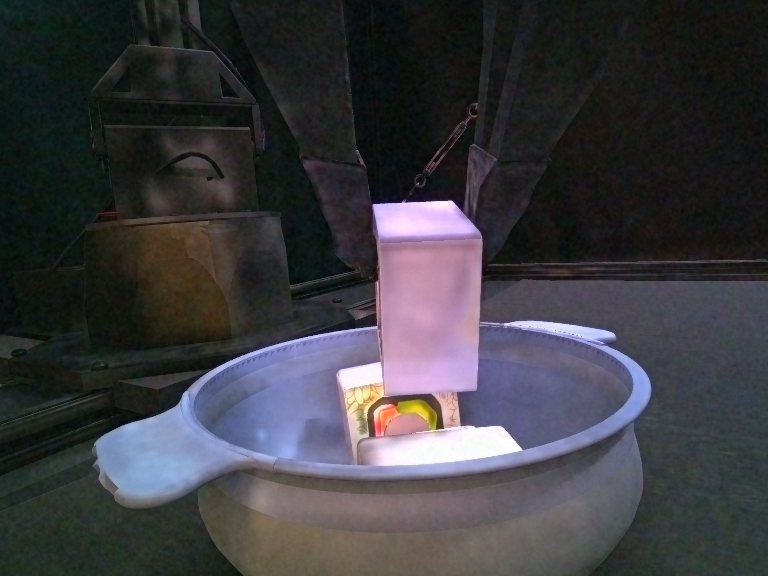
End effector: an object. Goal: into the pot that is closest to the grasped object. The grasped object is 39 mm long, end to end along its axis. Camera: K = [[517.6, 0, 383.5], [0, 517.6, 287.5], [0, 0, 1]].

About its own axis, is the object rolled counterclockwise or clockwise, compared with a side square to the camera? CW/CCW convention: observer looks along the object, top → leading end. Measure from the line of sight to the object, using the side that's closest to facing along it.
counterclockwise

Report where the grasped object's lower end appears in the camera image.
[421, 358]

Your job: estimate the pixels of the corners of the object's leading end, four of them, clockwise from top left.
[377, 330], [449, 327], [476, 394], [384, 399]

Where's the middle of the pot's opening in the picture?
[408, 369]

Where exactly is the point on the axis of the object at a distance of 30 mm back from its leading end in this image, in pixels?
[420, 251]

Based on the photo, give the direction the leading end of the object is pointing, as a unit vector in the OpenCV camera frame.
[0.03, 0.93, 0.36]

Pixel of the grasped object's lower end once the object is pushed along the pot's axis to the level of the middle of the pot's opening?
[422, 374]

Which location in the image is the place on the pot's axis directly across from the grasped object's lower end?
[407, 354]

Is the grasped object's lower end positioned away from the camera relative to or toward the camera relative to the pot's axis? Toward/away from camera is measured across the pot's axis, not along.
toward

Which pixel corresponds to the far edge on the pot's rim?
[407, 326]

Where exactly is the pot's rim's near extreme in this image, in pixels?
[411, 468]

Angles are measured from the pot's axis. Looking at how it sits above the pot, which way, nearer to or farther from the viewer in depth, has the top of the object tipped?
Toward the viewer

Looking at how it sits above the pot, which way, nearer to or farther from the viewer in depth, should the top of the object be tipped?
Away from the viewer

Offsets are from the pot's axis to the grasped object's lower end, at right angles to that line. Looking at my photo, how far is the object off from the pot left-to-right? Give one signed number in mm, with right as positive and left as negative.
+3.7 mm

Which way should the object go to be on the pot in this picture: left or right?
left

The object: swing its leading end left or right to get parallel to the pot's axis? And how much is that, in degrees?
right, 3 deg

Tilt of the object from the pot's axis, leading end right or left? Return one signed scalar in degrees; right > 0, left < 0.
-3
